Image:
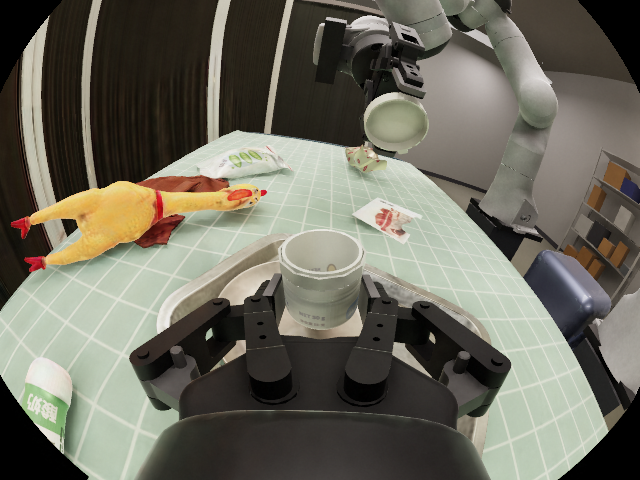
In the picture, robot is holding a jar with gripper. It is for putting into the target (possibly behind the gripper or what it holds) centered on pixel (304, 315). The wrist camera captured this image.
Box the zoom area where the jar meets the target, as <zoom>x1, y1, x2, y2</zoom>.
<zoom>180, 110, 550, 480</zoom>
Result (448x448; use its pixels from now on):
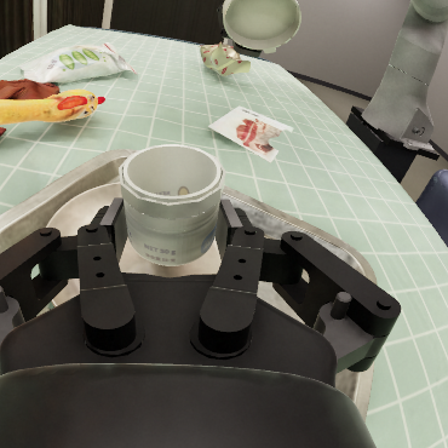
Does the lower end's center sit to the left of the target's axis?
No
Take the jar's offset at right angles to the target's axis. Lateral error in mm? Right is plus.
10 mm
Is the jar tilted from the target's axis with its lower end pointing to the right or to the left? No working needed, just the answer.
Right
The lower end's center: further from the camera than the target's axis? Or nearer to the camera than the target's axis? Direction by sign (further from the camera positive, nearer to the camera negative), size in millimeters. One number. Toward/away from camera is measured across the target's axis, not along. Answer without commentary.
-6
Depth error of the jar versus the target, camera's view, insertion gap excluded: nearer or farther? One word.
nearer
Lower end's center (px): [171, 236]
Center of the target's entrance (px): [150, 249]
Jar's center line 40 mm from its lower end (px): [172, 178]
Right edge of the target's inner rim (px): [252, 270]
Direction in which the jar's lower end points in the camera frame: [0.00, 0.86, 0.52]
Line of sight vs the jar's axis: 43°
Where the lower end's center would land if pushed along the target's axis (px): [164, 259]
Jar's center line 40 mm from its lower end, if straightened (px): [186, 180]
